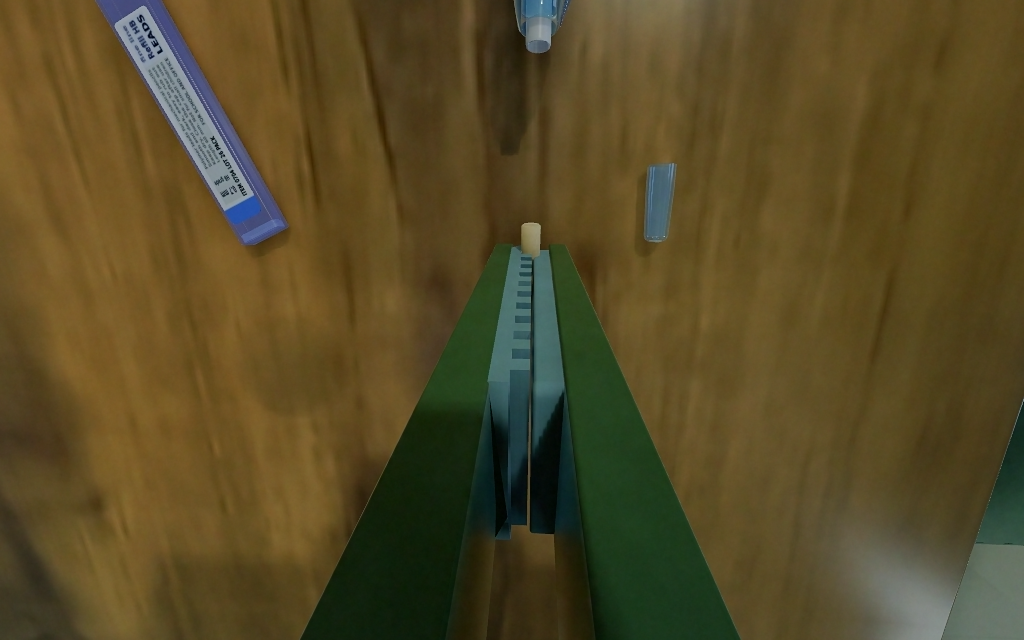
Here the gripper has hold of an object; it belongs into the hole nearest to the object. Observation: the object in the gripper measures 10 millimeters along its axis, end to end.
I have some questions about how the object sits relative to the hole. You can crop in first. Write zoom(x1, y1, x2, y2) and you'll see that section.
zoom(370, 0, 680, 310)
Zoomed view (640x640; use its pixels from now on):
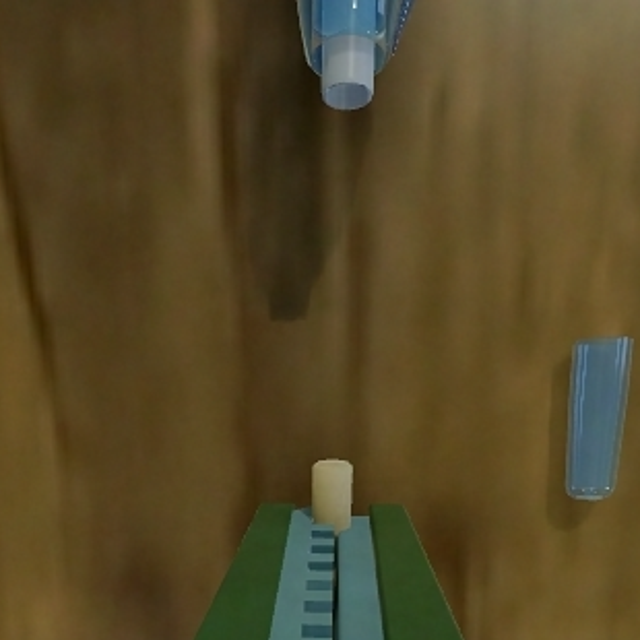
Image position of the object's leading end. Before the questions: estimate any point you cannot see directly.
[332, 463]
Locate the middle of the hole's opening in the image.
[347, 96]
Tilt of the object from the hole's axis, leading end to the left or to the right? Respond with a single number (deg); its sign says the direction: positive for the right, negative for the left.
0
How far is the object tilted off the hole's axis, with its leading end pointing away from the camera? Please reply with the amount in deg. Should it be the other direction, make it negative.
-19
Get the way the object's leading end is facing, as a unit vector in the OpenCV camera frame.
[-0.01, -0.89, -0.46]
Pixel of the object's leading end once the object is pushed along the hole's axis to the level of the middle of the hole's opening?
[337, 102]
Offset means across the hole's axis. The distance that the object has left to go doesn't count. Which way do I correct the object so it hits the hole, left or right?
right
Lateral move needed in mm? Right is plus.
0.8 mm
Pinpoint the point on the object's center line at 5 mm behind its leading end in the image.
[331, 517]
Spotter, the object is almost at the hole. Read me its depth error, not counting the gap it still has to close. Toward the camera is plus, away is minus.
-0.8 mm
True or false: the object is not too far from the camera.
False
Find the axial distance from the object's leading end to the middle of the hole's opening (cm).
2.97 cm
